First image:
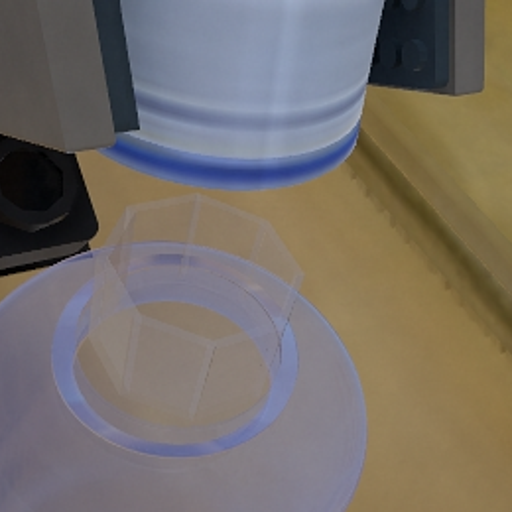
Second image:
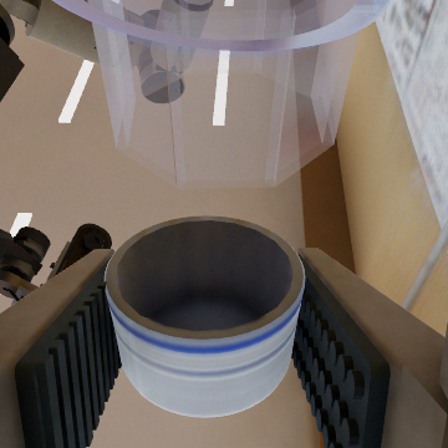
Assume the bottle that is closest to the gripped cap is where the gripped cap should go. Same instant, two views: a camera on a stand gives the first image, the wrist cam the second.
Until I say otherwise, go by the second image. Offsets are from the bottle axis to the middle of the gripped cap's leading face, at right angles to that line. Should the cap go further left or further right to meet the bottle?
right

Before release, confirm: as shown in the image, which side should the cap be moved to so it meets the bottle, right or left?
Right

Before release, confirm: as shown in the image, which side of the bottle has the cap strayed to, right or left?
Left

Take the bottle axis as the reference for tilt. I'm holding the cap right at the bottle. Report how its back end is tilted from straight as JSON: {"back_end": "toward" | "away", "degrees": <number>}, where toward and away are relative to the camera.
{"back_end": "toward", "degrees": 10.5}

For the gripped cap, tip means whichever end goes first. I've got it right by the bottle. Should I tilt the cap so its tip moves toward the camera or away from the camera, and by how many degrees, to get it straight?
Tip toward the camera, 10.5°

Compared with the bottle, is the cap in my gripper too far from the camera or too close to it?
It's too close to the camera.
